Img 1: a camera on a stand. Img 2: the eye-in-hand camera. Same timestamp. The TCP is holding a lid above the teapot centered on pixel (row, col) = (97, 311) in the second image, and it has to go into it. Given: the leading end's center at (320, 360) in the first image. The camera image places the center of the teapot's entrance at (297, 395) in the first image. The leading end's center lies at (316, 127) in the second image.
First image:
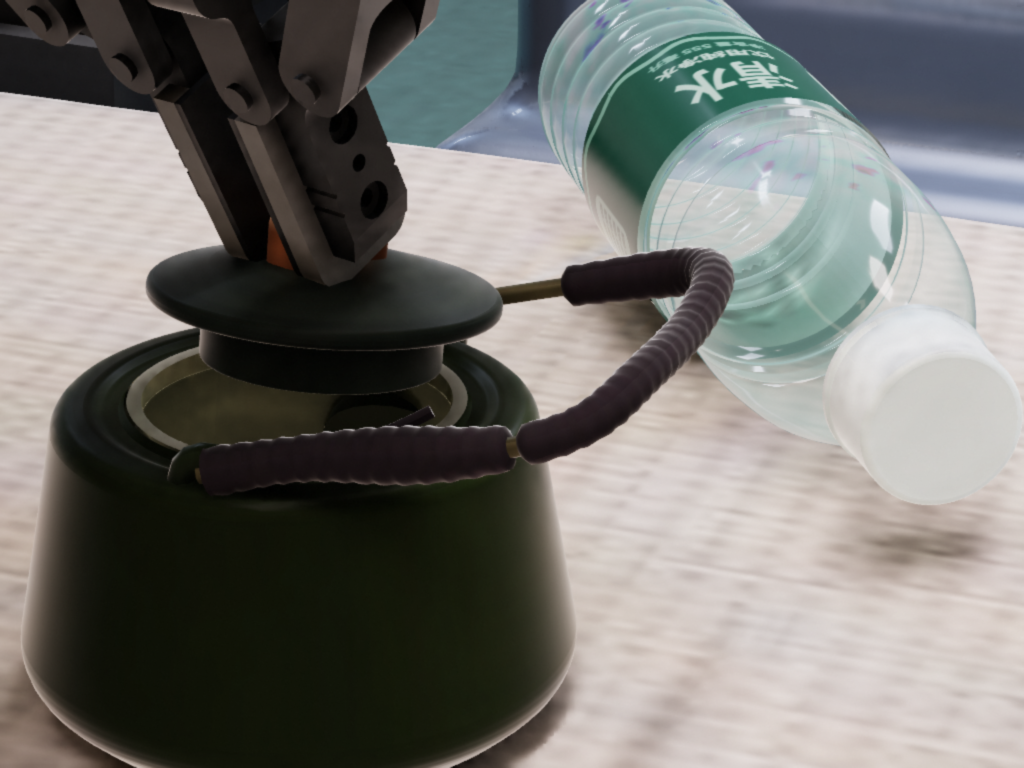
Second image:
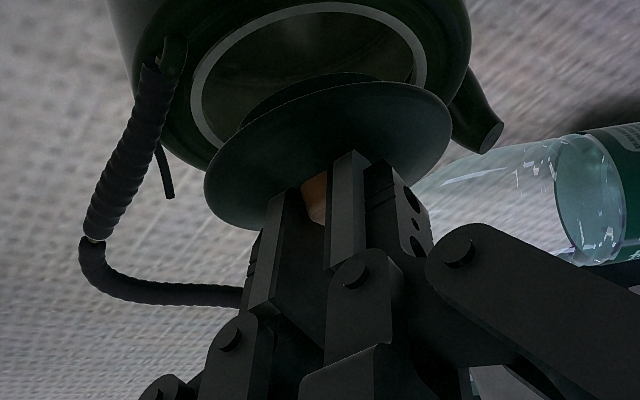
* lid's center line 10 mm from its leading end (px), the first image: (324, 304)
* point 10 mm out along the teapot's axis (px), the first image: (296, 342)
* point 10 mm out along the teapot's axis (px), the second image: (318, 128)
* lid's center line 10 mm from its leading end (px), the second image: (328, 160)
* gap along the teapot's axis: 6 mm
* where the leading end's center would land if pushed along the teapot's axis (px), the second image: (312, 107)
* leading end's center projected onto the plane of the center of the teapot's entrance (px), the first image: (321, 393)

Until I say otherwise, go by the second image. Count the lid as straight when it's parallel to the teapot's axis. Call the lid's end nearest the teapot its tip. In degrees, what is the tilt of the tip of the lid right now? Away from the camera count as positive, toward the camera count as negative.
-5.9°

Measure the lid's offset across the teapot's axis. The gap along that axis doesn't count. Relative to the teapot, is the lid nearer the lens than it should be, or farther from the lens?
Farther

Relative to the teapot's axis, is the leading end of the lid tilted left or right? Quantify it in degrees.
left, 4.9°

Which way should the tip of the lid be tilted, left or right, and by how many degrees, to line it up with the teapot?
Right, 4.9 degrees
